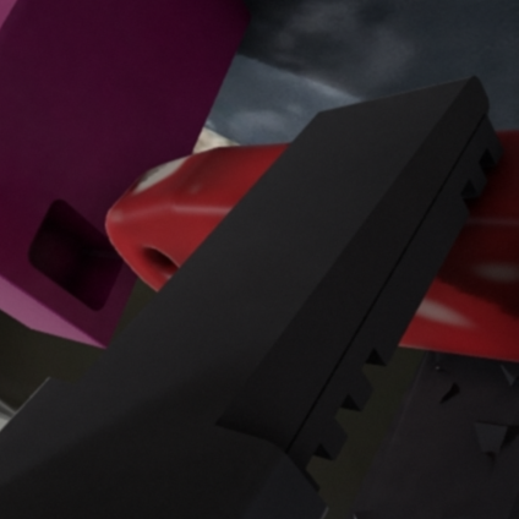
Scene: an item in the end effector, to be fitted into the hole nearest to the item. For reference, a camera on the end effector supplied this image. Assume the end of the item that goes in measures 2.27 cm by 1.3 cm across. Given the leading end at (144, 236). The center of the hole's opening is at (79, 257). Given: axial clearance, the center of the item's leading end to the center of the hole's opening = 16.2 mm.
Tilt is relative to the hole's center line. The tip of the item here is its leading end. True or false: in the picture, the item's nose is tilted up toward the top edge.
False
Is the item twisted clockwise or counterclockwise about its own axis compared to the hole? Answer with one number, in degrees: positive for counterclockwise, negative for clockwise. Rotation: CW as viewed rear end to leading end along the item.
-14
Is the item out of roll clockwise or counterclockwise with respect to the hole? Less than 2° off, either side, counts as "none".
clockwise
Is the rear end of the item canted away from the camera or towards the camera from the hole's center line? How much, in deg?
16° towards
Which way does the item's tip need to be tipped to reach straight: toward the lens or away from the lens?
Toward the lens, by 16°.
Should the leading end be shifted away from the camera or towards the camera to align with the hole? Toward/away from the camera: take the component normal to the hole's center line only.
away
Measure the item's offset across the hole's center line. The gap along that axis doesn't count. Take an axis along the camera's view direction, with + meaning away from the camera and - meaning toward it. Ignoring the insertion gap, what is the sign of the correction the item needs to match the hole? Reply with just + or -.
+
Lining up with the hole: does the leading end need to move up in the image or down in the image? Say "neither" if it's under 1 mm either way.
down
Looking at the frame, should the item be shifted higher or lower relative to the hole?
Lower
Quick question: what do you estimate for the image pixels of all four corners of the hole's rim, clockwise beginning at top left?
(56, 193), (127, 255), (100, 315), (23, 259)
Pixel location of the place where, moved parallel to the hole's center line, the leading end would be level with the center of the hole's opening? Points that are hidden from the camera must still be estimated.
(79, 229)
